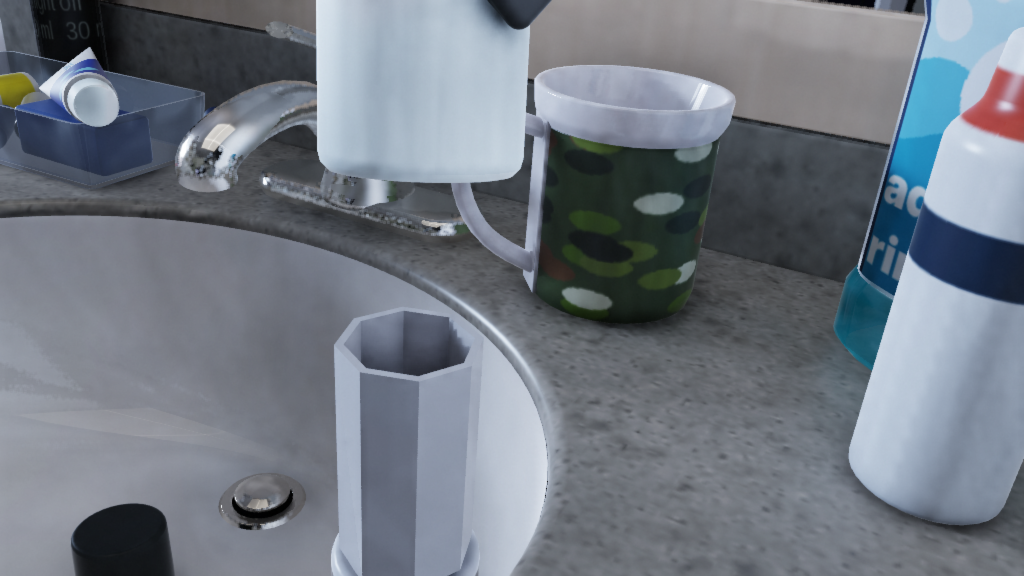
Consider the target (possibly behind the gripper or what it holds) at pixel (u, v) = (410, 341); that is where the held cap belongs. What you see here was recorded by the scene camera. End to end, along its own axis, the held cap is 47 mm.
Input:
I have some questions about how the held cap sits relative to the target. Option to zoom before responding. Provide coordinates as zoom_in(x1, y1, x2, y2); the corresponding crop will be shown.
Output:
zoom_in(130, 0, 700, 570)
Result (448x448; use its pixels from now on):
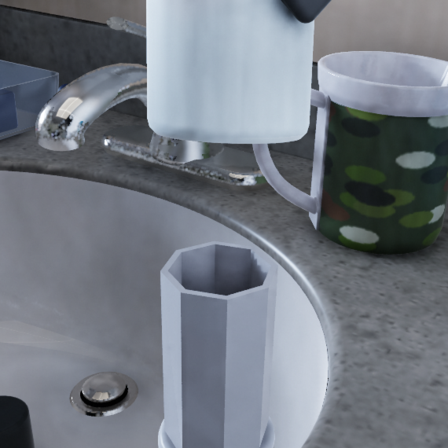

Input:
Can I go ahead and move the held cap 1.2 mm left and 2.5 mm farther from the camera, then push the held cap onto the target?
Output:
No. Swing the held cap's tail end 13 degrees closer to the camera, pivoting on its leading end. Then make that move, and guide it straight on.

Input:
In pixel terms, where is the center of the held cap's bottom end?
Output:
(229, 135)

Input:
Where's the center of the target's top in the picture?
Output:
(220, 268)

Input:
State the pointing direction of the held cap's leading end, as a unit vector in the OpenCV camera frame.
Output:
[-0.05, 0.97, 0.23]

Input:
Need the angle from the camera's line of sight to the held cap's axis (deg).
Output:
84 degrees

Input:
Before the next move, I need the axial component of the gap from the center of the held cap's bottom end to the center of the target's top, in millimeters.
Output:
30.2 mm

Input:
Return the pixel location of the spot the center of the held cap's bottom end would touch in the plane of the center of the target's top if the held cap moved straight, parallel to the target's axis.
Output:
(225, 274)
